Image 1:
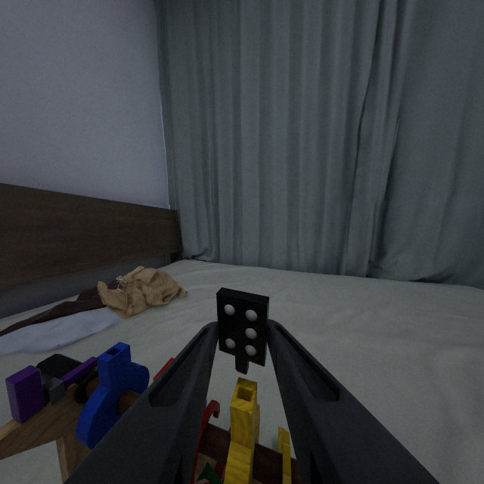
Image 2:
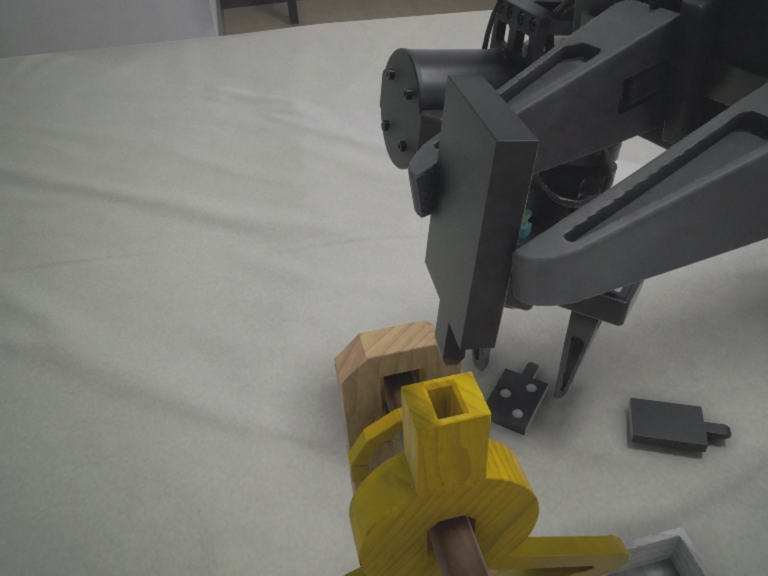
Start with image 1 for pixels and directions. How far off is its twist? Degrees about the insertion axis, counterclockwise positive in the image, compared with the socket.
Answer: -4

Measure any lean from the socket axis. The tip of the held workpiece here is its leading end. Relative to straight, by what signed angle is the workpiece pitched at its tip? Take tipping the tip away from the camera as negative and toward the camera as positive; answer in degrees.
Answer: -8°

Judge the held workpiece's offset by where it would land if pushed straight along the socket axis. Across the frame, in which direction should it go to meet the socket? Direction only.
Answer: right

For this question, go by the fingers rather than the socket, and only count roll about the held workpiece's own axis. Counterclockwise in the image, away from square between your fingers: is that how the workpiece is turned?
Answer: No

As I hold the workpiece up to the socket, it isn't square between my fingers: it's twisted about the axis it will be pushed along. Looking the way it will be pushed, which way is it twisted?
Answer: Clockwise

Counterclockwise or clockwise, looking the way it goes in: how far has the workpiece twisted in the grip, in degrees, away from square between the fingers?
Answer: clockwise, 21 degrees
